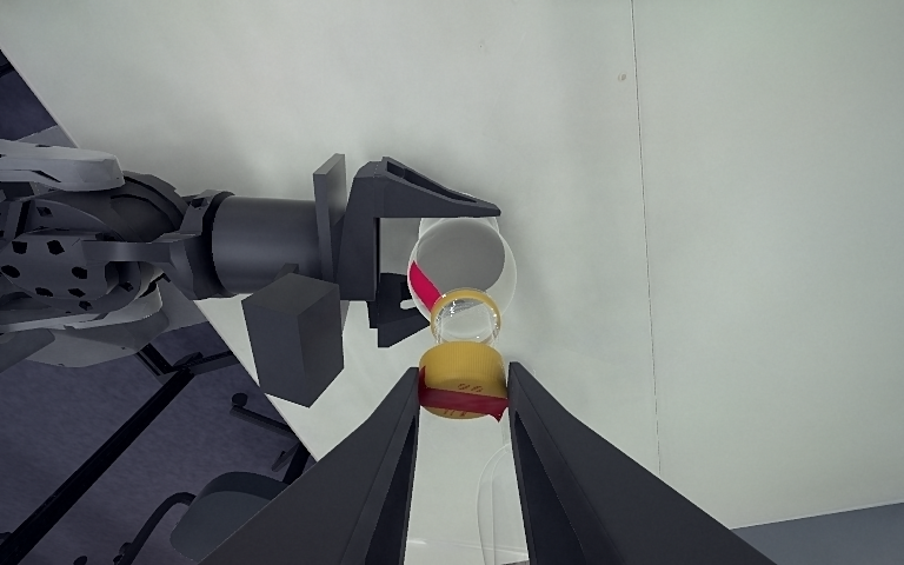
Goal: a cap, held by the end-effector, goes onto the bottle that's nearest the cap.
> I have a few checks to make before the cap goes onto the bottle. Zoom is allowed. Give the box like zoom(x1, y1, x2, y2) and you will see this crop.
zoom(370, 260, 560, 450)
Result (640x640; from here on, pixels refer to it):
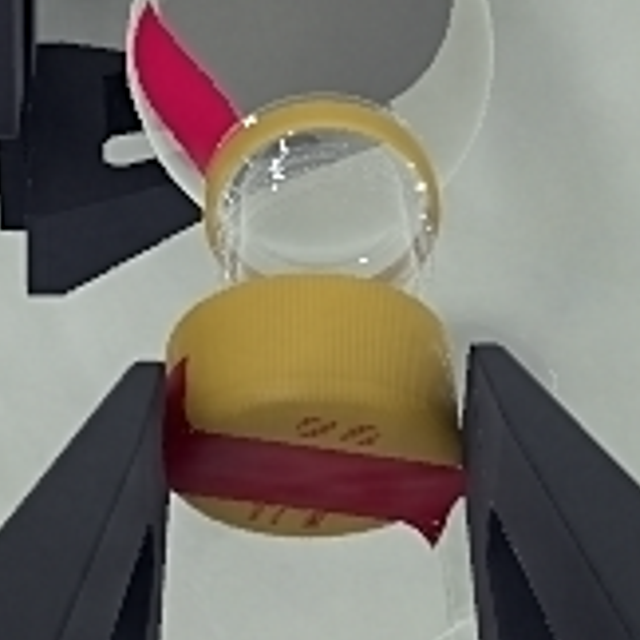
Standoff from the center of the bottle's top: 19.8 mm
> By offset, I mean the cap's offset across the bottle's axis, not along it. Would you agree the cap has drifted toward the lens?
Yes
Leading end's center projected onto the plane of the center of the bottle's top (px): (304, 244)
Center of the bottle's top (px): (327, 276)
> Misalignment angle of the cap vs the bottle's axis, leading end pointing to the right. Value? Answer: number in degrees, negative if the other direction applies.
1
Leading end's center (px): (308, 359)
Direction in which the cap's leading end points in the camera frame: [0.00, -0.69, 0.72]
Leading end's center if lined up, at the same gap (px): (334, 393)
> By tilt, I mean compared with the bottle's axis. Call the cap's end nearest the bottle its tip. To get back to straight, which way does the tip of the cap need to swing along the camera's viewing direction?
Away from the camera
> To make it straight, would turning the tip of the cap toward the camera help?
No
